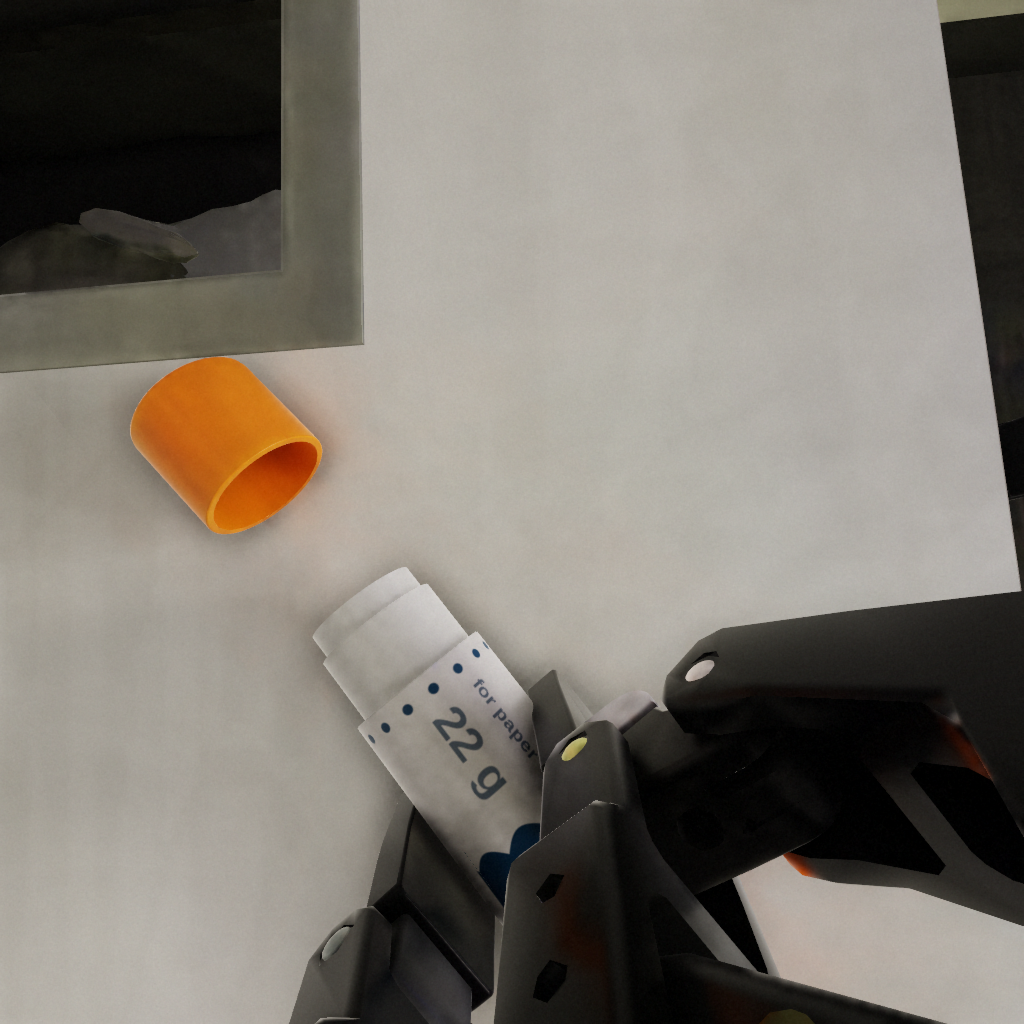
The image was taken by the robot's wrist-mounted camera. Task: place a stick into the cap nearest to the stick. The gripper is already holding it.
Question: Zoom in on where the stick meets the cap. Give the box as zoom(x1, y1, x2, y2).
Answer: zoom(140, 350, 760, 970)
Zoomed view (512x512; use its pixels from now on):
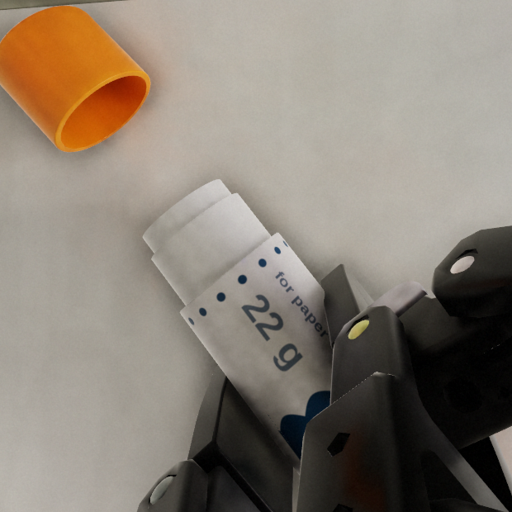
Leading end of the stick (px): [183, 208]
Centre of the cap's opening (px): [105, 112]
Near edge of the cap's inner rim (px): [89, 95]
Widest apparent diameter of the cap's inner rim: 104 px
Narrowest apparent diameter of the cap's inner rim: 43 px
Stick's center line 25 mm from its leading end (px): [250, 297]
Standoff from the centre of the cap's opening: 32 mm
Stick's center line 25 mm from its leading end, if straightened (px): [258, 289]
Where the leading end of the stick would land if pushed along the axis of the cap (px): [93, 113]
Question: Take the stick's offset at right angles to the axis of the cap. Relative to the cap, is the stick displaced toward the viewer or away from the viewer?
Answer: Toward the viewer
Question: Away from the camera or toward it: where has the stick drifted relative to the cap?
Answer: Toward it
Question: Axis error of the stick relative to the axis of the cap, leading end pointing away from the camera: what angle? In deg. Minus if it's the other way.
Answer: -2
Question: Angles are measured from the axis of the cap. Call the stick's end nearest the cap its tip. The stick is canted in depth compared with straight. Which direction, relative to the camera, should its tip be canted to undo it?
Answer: Away from the camera
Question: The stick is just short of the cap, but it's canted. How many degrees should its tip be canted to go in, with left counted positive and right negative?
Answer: +6°
